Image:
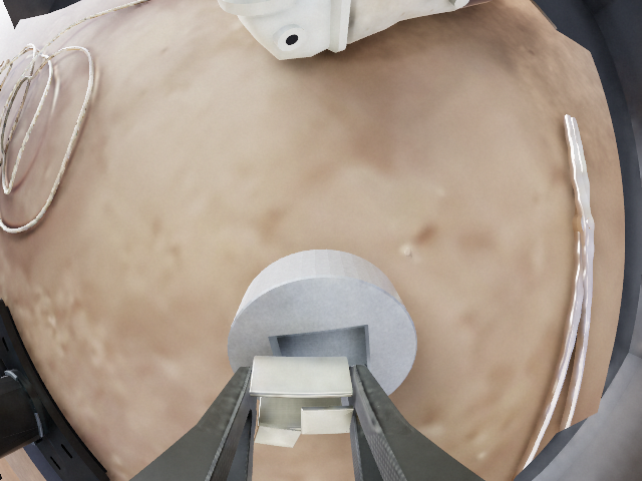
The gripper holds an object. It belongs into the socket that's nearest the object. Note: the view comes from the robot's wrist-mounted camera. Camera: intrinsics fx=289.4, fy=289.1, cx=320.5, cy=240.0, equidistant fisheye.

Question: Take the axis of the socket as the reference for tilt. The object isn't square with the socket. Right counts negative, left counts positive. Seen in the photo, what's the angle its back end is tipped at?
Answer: -1.9°

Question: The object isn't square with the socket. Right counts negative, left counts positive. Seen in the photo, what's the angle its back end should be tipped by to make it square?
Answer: 1.9°

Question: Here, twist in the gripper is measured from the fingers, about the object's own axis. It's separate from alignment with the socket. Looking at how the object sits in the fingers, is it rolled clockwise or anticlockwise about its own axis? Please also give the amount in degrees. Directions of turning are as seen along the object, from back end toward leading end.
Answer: 0.1° clockwise

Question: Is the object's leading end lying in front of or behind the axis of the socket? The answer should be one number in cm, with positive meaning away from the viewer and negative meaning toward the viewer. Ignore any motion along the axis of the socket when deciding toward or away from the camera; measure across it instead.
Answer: 0.0

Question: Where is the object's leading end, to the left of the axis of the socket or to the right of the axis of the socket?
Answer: left

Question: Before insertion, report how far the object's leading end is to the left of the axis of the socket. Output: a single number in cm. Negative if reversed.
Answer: 0.9

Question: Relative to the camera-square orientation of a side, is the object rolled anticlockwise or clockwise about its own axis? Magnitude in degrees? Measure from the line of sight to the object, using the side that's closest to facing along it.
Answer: 0.5° clockwise

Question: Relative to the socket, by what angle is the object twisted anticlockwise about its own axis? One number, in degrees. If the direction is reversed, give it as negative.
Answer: -10.2

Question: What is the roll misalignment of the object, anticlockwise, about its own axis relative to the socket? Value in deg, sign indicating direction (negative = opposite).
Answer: -10.2

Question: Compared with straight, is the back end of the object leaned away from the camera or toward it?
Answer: Away from the camera

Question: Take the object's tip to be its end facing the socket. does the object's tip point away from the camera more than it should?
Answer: no
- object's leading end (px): (300, 374)
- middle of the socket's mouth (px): (323, 362)
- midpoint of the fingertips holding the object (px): (302, 376)
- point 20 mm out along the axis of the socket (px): (325, 399)
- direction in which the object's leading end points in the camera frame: [-0.06, -0.45, 0.89]
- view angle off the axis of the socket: 42.2°
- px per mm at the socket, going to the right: 2.5
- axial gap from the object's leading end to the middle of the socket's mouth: 0.7 cm
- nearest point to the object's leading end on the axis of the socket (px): (323, 375)
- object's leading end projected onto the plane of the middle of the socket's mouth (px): (300, 361)
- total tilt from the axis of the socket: 8.6°
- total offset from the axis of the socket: 0.9 cm
